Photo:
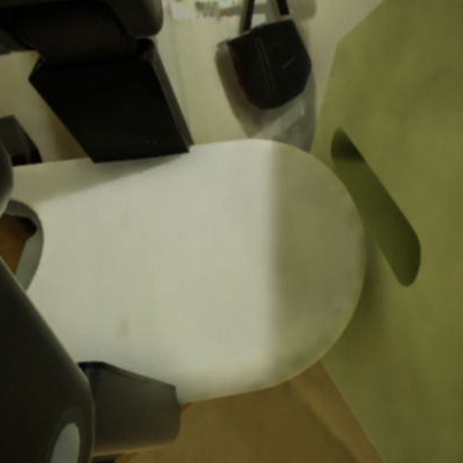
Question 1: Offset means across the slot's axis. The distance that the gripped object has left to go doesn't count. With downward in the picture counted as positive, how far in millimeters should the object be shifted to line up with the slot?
-8 mm
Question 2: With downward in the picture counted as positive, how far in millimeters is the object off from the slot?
+8 mm
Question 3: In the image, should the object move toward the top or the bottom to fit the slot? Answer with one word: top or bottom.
top
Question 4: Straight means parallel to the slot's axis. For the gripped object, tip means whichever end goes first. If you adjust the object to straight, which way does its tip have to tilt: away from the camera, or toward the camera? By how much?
Away from the camera, 10 degrees
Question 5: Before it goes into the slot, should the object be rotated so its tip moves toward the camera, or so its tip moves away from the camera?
It should be rotated so its tip moves away from the camera.
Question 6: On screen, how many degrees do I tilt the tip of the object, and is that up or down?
12°, down
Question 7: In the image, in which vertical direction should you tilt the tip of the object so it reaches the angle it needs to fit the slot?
Down
